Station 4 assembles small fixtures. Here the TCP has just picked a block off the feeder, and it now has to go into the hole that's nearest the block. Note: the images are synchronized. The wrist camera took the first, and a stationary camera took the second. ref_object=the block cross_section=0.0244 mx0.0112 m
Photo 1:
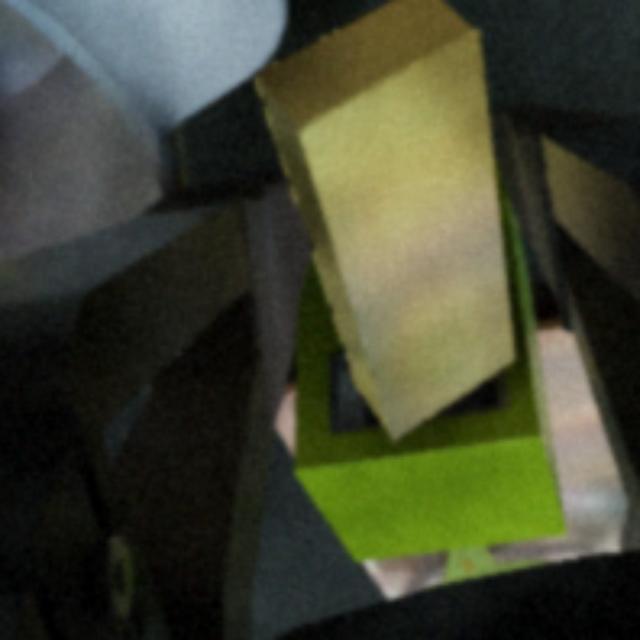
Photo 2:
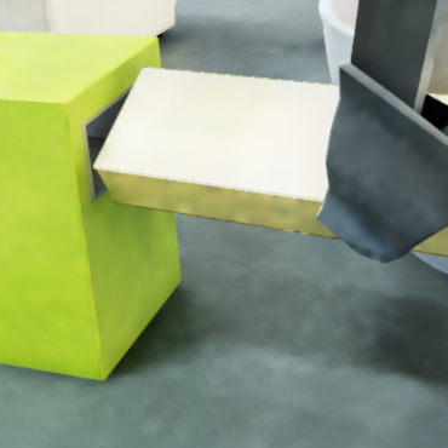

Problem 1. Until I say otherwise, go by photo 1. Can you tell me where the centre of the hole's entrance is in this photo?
(416, 379)

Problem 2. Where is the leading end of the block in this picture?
(437, 377)

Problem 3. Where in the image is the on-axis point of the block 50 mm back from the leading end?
(397, 192)

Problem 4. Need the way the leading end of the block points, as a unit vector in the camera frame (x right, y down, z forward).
[0.13, 0.66, 0.74]

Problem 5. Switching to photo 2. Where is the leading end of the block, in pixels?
(127, 134)

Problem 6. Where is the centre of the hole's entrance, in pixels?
(121, 134)

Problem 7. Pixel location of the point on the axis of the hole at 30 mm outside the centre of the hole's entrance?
(269, 145)

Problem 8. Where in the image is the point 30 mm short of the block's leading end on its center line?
(276, 153)

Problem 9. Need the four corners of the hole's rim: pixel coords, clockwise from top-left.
(85, 125), (146, 78), (153, 142), (95, 196)

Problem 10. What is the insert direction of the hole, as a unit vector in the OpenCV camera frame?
[-0.93, -0.10, 0.34]

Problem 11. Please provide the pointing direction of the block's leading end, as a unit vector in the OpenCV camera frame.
[-0.90, -0.16, 0.40]

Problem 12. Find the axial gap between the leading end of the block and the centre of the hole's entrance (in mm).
3 mm

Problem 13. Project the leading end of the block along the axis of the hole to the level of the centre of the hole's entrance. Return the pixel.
(111, 133)

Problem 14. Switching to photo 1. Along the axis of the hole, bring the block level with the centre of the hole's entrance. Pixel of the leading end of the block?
(440, 386)

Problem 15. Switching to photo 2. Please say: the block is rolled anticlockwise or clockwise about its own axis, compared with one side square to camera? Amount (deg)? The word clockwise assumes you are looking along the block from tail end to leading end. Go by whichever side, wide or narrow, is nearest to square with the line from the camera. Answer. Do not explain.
clockwise, 36°

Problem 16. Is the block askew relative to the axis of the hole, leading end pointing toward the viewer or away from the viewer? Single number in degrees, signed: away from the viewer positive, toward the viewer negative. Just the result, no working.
+4

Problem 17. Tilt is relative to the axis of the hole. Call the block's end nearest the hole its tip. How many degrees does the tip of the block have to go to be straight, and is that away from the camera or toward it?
4°, toward the camera

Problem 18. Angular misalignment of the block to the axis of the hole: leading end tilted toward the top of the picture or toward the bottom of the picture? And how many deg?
up, 3°

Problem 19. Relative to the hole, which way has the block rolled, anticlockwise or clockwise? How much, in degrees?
anticlockwise, 30°

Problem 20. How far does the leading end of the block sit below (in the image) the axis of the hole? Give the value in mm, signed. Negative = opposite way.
0

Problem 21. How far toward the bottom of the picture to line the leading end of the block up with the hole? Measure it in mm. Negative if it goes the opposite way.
0

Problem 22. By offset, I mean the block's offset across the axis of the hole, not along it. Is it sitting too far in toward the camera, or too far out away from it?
Too far in toward the camera

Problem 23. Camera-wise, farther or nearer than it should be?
Nearer

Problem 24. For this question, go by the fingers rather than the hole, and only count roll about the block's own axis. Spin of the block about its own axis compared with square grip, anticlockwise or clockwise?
anticlockwise
